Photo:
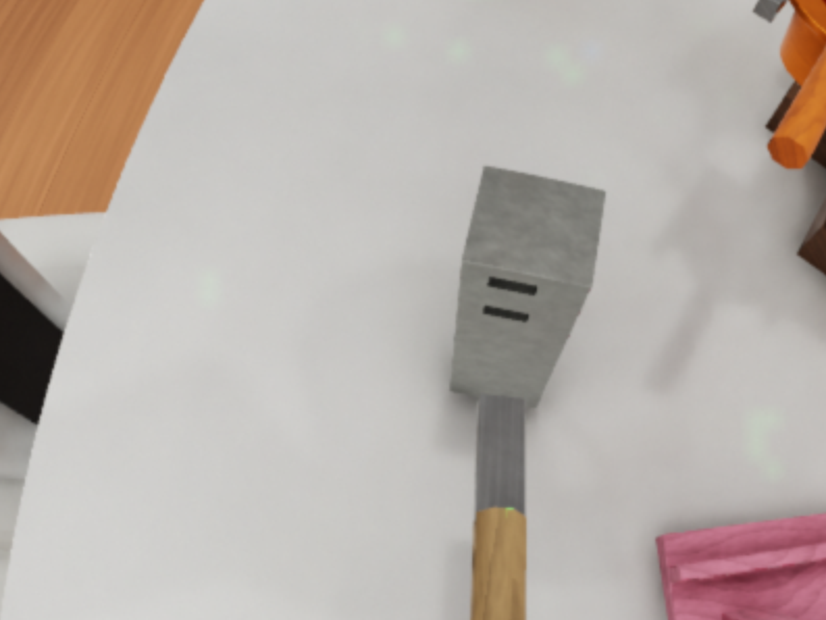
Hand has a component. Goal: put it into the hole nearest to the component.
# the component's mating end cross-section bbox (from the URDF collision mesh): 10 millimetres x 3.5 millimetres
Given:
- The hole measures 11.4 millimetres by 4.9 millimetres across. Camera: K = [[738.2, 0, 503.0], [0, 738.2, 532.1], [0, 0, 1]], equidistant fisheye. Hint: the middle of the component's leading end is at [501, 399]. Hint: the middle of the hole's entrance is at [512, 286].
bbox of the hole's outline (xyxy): [487, 276, 538, 295]
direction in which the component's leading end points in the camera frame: [0.01, -0.92, 0.38]
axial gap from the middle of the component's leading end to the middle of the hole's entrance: 28.5 mm
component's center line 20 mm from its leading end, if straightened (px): [485, 487]
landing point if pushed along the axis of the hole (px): [522, 286]

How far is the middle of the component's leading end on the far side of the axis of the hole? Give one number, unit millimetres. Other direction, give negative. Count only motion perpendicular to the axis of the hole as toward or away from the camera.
-0.7

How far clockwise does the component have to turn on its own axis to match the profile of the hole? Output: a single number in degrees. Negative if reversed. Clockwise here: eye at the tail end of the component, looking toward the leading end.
-4

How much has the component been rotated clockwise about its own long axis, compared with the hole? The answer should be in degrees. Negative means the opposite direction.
4

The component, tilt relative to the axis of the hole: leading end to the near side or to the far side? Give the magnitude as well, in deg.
14° to the far side

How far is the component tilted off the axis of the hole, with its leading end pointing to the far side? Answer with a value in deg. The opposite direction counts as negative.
14

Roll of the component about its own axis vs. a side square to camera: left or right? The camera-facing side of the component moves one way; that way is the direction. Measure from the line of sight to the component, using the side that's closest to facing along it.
right

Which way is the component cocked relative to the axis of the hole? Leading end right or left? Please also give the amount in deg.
8° left

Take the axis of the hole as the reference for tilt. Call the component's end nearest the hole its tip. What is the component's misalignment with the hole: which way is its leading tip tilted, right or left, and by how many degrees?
Left, 8 degrees
